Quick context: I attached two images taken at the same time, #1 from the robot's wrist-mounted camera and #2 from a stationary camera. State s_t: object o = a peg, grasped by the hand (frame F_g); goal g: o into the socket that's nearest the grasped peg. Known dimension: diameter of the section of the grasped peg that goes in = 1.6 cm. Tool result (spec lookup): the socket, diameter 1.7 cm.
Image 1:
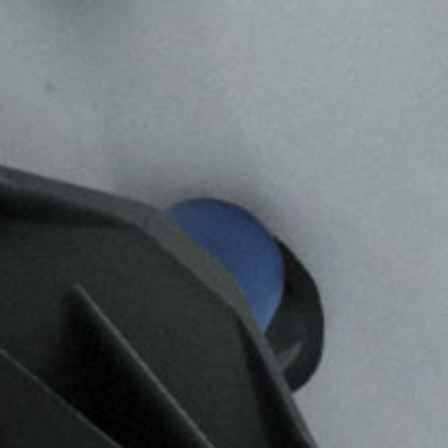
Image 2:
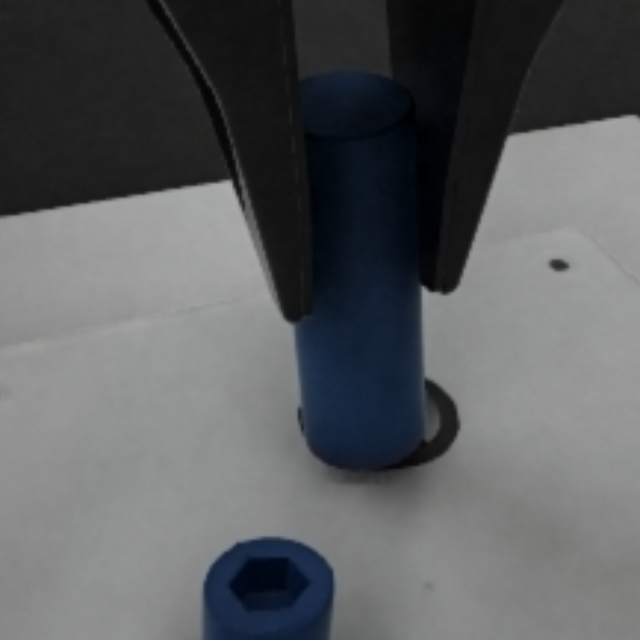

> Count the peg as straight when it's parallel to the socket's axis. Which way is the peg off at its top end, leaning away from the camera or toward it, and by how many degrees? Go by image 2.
Toward the camera, 3°

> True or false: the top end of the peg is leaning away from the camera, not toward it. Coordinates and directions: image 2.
False

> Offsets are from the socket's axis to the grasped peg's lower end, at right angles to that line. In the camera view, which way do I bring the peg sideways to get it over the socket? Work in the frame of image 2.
To the right

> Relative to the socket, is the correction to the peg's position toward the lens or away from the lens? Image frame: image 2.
Away from the lens

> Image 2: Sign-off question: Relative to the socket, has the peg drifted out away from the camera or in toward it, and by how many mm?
In toward the camera, 5.7 mm

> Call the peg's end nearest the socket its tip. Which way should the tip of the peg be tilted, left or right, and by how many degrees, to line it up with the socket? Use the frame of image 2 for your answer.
Left, 7 degrees

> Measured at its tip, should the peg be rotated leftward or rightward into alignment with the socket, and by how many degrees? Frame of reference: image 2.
Leftward, 7°

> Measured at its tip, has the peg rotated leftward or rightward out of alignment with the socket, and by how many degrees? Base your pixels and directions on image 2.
Rightward, 7°
